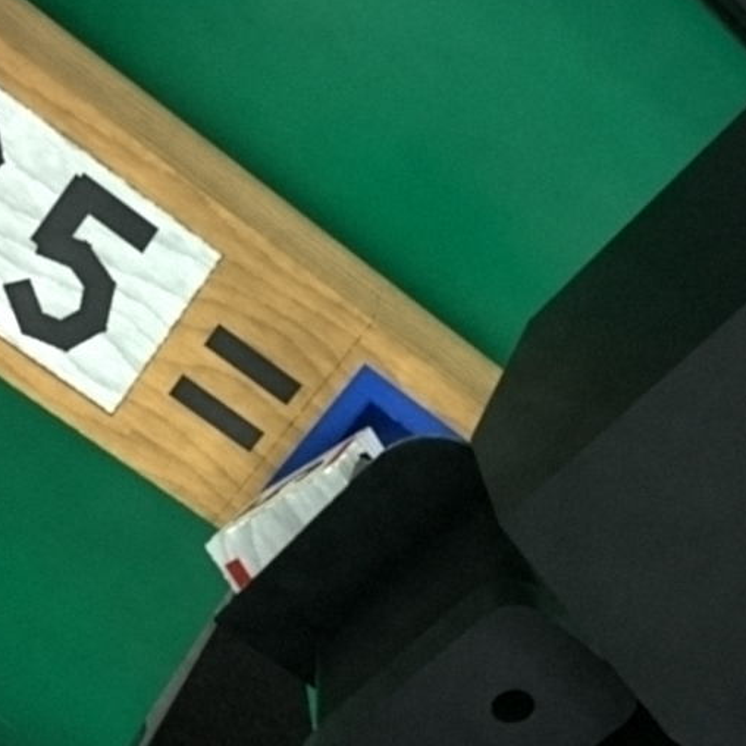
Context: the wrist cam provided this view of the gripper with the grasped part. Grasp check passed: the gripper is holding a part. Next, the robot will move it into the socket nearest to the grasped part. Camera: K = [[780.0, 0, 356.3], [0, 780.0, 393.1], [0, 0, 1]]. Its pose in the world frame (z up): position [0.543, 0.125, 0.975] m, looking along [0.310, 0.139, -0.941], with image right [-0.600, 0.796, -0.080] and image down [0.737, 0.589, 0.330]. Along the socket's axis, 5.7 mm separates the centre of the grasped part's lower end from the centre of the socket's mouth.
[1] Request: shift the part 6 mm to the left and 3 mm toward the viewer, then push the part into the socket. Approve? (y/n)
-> No. That move goes the wrong way. Swing the part's rear end 9° to the right and 7° away from the viewer, pivoting on its leading end. Turn it 18° anticlockwise, as seen from its rear end. Shift the part 6 mm to the right and 3 mm toward the viewer. Then guide it straight in.
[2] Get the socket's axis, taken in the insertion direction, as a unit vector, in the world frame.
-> [0.00, 0.00, -1.00]
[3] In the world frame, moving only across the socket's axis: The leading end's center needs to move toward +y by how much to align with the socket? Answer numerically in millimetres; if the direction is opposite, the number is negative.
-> 4
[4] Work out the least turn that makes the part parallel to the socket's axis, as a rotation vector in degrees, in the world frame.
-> [-11, 2, 0]
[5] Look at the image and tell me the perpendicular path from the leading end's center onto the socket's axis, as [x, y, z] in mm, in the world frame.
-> [-6.1, 3.8, 0.0]
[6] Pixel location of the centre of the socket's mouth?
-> (383, 497)
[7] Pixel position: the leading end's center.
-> (350, 519)
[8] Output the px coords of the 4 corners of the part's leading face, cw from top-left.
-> (257, 494), (369, 425), (447, 544), (333, 607)
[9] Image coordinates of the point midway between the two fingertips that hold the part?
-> (323, 539)
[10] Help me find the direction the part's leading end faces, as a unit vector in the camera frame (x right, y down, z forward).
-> [0.21, -0.18, 0.96]
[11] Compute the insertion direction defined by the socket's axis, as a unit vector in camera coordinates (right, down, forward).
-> [0.08, -0.33, 0.94]
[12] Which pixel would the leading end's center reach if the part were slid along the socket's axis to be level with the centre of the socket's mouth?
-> (353, 506)
